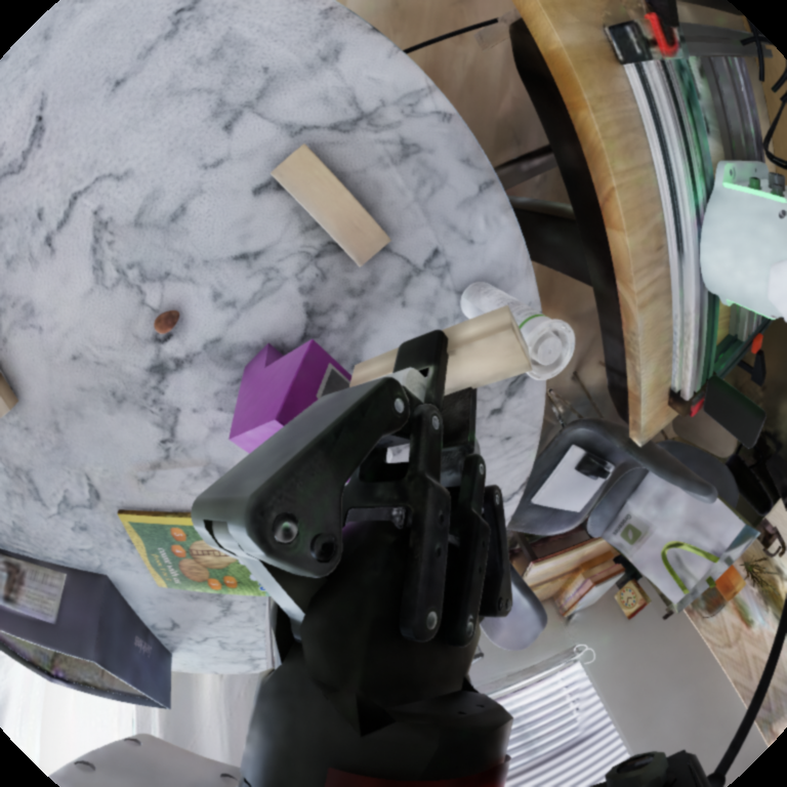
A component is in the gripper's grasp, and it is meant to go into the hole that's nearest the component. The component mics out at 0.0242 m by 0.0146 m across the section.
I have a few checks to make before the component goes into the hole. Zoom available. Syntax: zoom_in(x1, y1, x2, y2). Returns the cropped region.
zoom_in(240, 240, 550, 550)
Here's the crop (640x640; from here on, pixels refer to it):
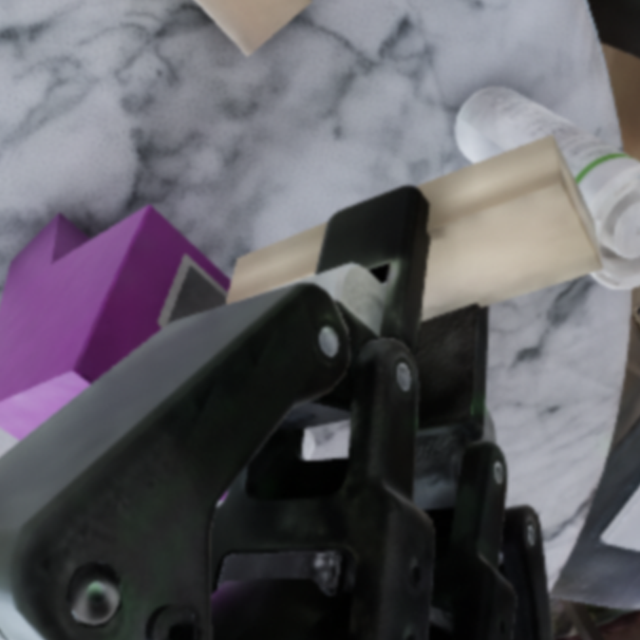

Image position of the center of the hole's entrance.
[219, 329]

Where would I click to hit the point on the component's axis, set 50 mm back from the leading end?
[462, 243]

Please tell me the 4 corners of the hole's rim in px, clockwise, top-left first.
[190, 264], [265, 333], [249, 392], [167, 324]

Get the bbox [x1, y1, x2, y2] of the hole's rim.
[167, 264, 265, 392]

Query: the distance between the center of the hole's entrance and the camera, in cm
17.5 cm

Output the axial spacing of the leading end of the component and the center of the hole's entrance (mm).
12.3 mm

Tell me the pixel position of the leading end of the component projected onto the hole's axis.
[257, 314]

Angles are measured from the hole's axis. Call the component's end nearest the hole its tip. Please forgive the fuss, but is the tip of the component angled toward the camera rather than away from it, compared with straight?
Yes

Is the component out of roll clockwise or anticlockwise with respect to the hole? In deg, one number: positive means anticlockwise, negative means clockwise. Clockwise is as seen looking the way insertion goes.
2.2

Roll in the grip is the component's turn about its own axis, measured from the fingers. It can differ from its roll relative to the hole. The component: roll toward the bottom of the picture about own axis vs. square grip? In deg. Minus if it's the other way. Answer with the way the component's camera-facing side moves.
-1.0
